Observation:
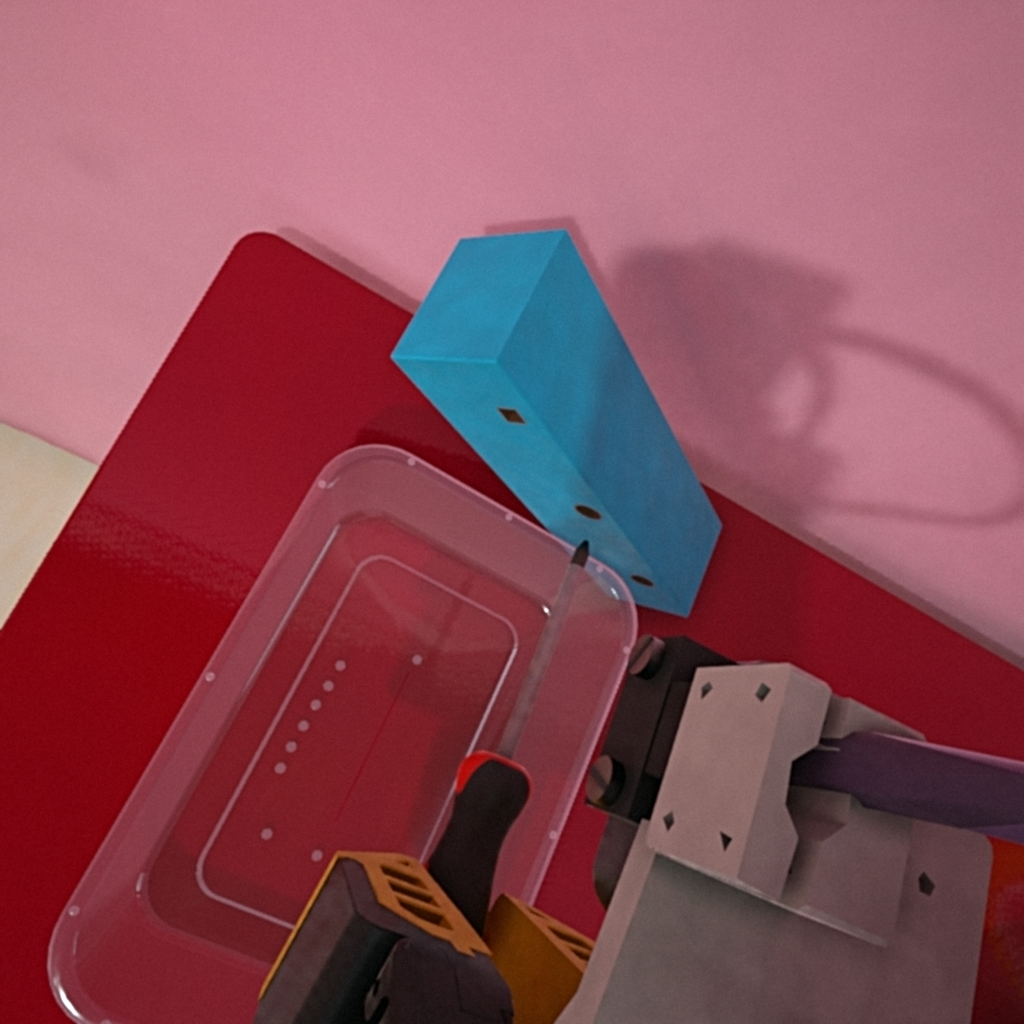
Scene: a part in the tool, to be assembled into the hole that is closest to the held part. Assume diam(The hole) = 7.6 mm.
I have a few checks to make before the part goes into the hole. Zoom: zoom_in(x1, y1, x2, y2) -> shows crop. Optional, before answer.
zoom_in(500, 480, 630, 610)
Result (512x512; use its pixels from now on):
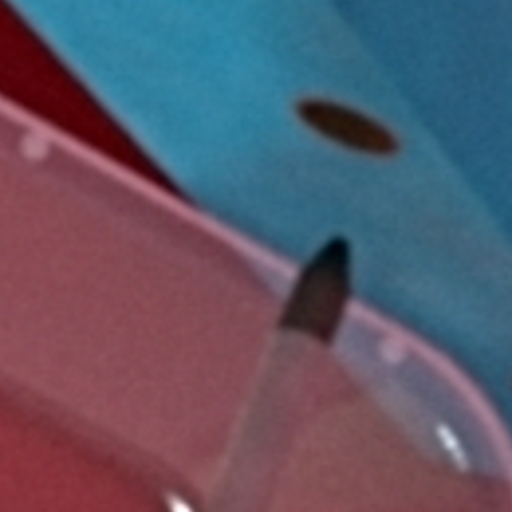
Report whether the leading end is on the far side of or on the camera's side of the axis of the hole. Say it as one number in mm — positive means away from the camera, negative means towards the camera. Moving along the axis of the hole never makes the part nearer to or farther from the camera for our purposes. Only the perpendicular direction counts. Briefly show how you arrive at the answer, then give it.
Leading end at [341, 238], hole at [346, 127]
Gap along the axis ≈ 5.8 mm
Pushed straight in, it lands at [369, 174]
Its miss has a component of 34.3 px away from the camera
Scale that way ≈ 4.43 px/mm
Offset = 34.3 / 4.43 = 7.7 mm
Answer: 7.7
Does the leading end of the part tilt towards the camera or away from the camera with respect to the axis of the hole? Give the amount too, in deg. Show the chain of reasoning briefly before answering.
Leading end at [341, 238]
20 mm back along its center line: [252, 469]
If it were straight, that would be at [240, 468]
The difference has a component of 3.5 px towards the camera
At about 3.05 px/mm, that's 3.5 / 3.05 = 1.1 mm
Its rear end leans asin(1.1 / 20) = 3° that way, so its leading end points away from the camera
Answer: Away, 3 deg
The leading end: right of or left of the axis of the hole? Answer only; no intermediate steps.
Right
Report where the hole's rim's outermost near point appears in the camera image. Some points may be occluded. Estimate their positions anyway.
[353, 110]
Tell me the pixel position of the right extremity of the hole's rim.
[392, 147]
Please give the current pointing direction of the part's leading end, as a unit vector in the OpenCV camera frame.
[0.37, -0.85, 0.37]
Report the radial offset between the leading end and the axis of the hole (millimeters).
8.3 mm
